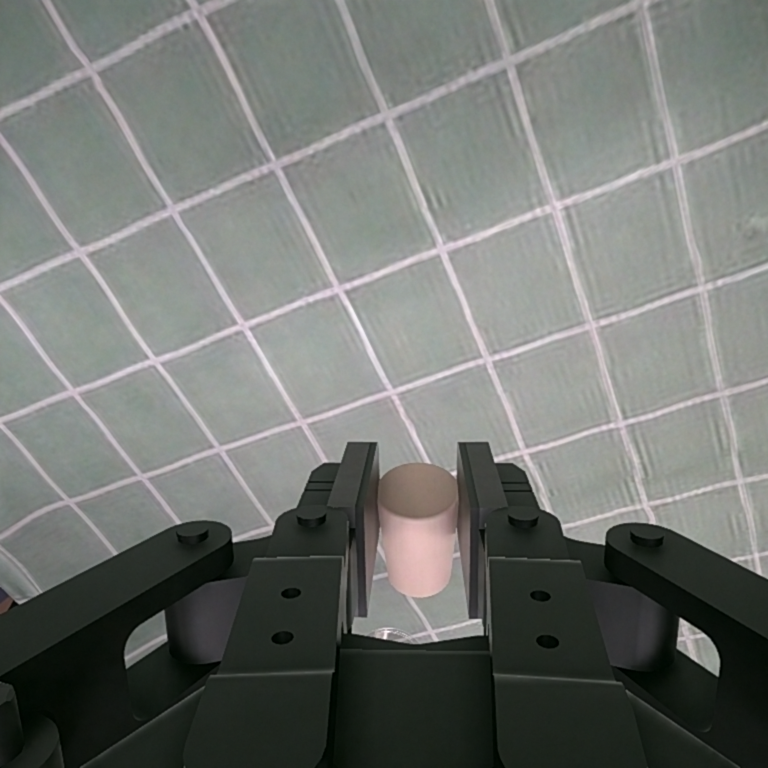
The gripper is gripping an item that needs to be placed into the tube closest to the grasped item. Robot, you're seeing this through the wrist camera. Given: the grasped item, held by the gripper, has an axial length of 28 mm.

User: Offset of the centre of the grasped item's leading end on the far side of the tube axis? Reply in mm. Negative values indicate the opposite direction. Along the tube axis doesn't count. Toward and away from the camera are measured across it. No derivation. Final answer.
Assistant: 3

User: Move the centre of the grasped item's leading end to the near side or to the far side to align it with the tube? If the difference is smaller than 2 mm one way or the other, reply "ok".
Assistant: Near side

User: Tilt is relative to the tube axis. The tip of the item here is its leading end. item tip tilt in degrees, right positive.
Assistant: 11

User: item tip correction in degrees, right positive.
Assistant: -11
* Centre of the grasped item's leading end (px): [419, 573]
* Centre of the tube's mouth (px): [391, 658]
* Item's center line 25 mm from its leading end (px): [418, 498]
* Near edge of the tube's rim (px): [384, 687]
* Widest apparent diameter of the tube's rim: 65 px
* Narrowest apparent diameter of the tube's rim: 56 px
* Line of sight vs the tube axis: 35°
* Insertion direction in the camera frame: [-0.15, 0.81, 0.56]
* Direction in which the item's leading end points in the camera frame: [0.04, 0.82, 0.57]
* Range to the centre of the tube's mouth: 20.3 cm
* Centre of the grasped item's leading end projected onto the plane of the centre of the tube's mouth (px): [398, 649]
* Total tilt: 11°
